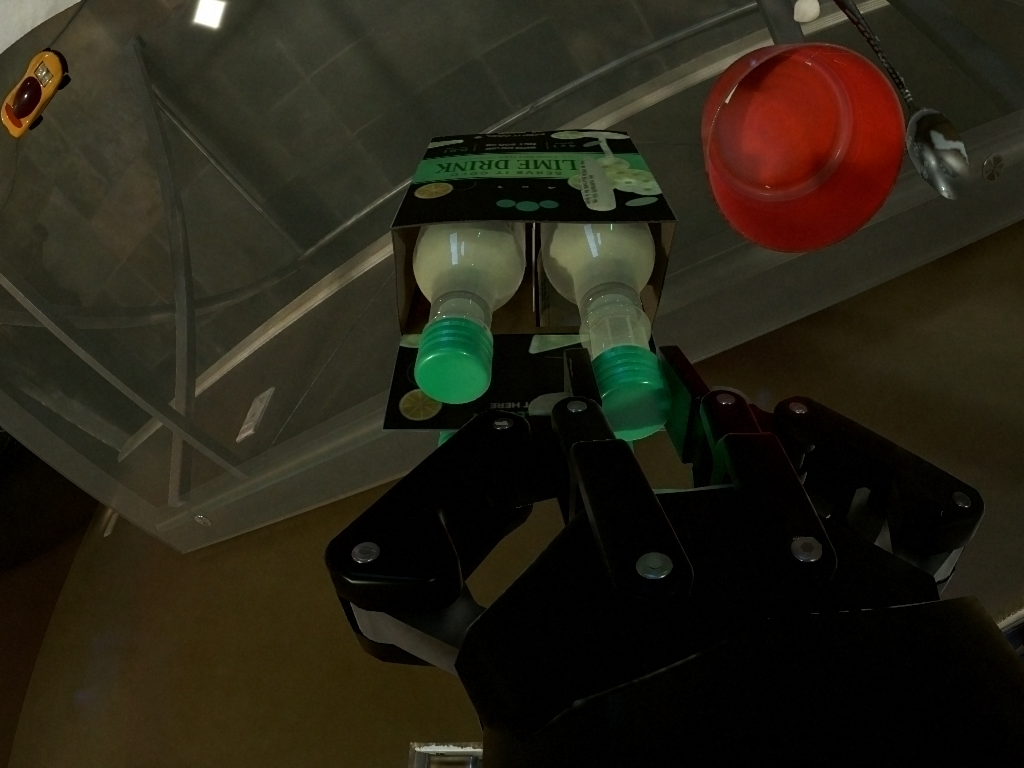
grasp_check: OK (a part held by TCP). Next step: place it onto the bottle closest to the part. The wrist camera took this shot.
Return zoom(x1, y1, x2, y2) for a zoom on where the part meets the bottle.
zoom(550, 320, 680, 450)
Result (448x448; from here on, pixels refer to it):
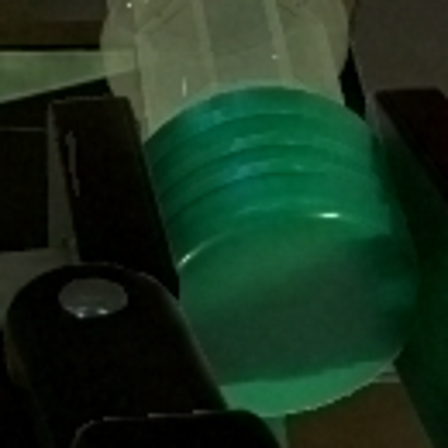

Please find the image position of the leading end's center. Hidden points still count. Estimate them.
(253, 192)

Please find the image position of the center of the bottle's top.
(247, 155)

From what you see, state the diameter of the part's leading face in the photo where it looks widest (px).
274 px

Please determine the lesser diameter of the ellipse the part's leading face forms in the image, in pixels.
208 px

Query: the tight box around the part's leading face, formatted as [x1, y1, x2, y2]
[117, 80, 388, 294]

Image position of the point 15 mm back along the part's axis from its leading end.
(279, 302)

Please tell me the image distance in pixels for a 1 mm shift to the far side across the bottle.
7.6

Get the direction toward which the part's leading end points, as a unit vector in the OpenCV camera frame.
[0.01, -0.65, 0.76]

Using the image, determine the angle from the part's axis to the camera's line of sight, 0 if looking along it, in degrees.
41°

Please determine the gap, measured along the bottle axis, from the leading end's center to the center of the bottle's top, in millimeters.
4.7 mm

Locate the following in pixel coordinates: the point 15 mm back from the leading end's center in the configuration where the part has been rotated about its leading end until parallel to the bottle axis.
(275, 313)

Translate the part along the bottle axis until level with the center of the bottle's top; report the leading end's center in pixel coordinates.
(247, 157)

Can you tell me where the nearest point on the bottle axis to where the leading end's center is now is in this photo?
(254, 190)

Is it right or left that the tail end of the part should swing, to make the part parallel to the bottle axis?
left

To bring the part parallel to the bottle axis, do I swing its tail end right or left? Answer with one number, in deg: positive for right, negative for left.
-2

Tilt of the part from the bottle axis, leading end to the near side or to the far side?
far side

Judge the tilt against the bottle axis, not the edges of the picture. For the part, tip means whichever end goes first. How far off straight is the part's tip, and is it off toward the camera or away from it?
5°, away from the camera

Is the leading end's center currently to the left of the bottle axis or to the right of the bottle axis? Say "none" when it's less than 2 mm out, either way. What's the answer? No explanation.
none

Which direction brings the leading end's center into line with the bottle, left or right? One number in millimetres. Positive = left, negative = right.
-0.1
